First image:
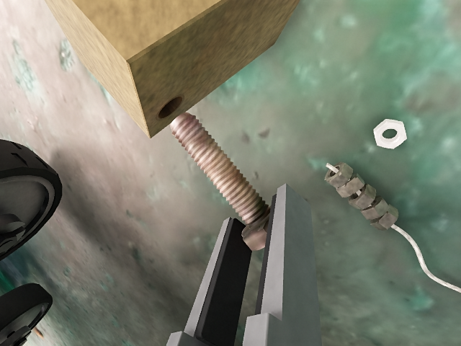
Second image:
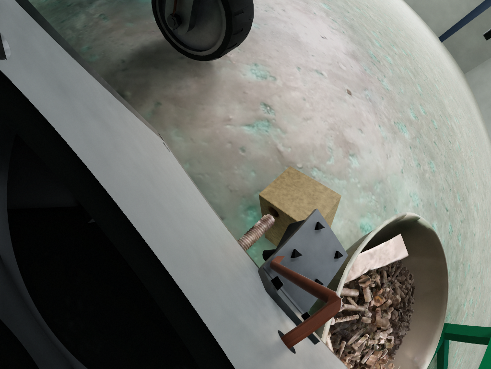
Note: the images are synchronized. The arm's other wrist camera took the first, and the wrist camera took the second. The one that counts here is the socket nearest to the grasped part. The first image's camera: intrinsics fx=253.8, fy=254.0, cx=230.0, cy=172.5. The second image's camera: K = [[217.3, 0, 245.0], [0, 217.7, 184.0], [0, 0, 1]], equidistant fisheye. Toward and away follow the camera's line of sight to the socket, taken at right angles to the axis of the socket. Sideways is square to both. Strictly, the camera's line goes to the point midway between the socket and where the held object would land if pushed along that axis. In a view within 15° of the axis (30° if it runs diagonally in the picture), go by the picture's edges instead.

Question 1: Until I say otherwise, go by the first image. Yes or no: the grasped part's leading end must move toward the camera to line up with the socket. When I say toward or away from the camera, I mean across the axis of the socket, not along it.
no
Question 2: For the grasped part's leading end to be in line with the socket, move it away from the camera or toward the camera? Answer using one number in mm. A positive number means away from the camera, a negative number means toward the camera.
3
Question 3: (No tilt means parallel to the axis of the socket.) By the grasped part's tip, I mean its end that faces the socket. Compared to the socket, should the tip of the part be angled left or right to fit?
Left.
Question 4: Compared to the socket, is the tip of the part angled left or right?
Right.
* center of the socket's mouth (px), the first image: (170, 107)
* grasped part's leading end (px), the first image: (179, 119)
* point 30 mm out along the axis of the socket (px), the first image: (220, 163)
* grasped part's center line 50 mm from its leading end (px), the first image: (260, 218)
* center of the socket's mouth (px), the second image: (273, 212)
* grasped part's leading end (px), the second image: (271, 218)
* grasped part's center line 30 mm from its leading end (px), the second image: (247, 240)
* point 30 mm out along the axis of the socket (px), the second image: (250, 234)
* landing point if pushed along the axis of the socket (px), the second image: (276, 213)
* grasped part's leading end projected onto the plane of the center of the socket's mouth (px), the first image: (167, 106)
